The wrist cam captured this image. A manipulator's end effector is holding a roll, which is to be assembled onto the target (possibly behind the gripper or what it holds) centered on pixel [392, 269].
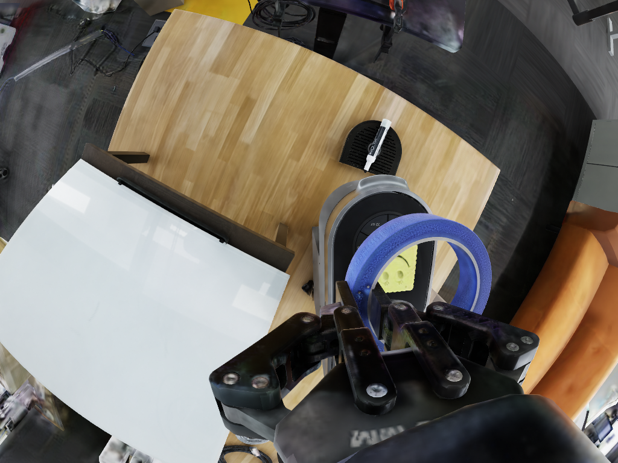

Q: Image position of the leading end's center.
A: (414, 285)
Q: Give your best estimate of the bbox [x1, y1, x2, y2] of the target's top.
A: [365, 243, 418, 295]
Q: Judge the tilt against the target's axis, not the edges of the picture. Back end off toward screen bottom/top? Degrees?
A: Toward screen top, 3°
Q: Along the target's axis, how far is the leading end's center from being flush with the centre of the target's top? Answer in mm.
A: 68.5 mm
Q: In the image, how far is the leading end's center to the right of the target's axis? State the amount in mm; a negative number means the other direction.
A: -8.5
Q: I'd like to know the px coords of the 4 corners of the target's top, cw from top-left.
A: (367, 246), (418, 243), (413, 290), (365, 295)
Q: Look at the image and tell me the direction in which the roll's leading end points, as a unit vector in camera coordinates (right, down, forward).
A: [-0.02, -0.20, 0.98]
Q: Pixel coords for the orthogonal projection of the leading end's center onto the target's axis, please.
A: (421, 304)
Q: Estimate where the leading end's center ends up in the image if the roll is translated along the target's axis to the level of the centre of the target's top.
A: (385, 254)
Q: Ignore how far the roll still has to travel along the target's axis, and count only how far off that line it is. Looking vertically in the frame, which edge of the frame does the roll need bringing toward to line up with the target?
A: The bottom edge
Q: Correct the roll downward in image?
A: Yes
